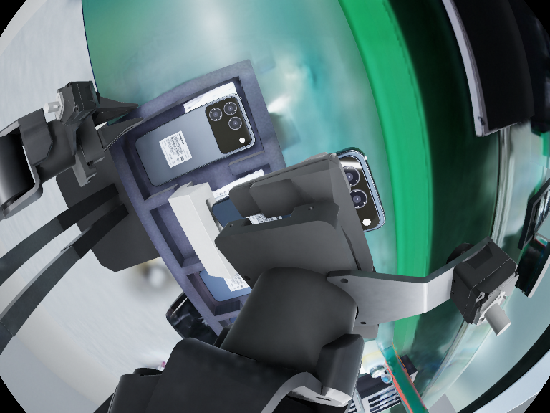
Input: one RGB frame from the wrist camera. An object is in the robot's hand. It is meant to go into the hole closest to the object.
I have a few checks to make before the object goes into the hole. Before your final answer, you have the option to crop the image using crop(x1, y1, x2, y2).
crop(80, 80, 400, 400)
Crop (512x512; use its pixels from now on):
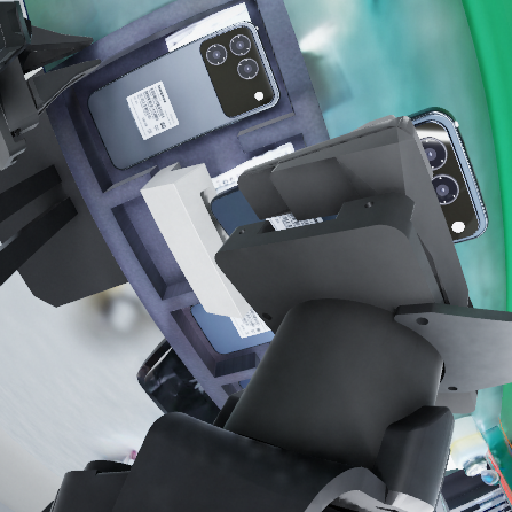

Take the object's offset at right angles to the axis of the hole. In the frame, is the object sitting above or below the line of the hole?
Below
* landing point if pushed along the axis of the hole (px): (222, 244)

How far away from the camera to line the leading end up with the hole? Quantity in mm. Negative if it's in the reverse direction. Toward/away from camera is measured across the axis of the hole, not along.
5.0
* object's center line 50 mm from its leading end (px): (295, 227)
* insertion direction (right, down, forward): [-0.85, 0.08, 0.53]
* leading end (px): (238, 244)
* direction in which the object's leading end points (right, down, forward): [-0.82, 0.28, 0.50]

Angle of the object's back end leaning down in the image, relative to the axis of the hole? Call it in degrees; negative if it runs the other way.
-11.4

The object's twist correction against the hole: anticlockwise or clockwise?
The twist correction is clockwise.

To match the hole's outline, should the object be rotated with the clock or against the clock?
with
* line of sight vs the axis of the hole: 44.2°
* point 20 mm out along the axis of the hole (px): (246, 237)
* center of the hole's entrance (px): (227, 238)
